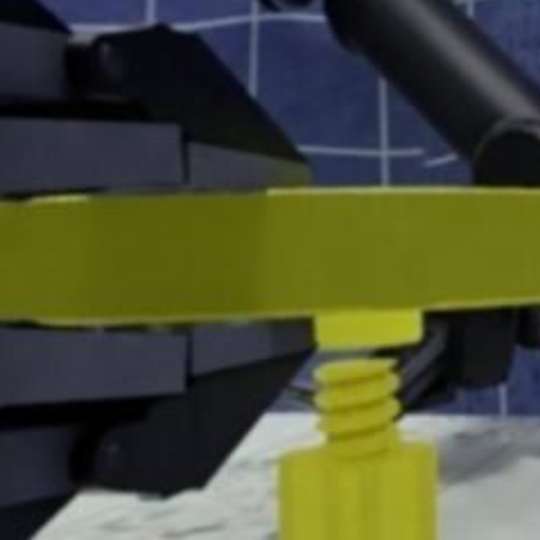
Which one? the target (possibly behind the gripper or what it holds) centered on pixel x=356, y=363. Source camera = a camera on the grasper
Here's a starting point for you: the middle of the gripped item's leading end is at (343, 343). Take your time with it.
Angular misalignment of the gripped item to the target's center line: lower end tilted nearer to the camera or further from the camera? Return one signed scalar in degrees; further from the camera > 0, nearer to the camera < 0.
-1

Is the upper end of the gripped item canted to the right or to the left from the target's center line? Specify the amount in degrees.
0°

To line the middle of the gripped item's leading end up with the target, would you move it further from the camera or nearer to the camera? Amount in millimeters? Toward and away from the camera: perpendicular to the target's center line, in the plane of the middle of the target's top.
Unclear from this view: probably between 18.0 mm nearer and 3.0 mm further. A closer look or another angle would help.

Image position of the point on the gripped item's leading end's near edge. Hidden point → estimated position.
(343, 350)

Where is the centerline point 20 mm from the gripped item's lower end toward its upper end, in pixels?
(342, 269)

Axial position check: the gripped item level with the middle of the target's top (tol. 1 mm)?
no

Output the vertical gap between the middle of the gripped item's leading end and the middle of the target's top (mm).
5.5 mm

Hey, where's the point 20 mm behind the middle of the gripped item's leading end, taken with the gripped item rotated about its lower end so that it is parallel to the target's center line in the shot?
(342, 269)

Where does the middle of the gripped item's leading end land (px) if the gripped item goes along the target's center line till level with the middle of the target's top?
(344, 363)
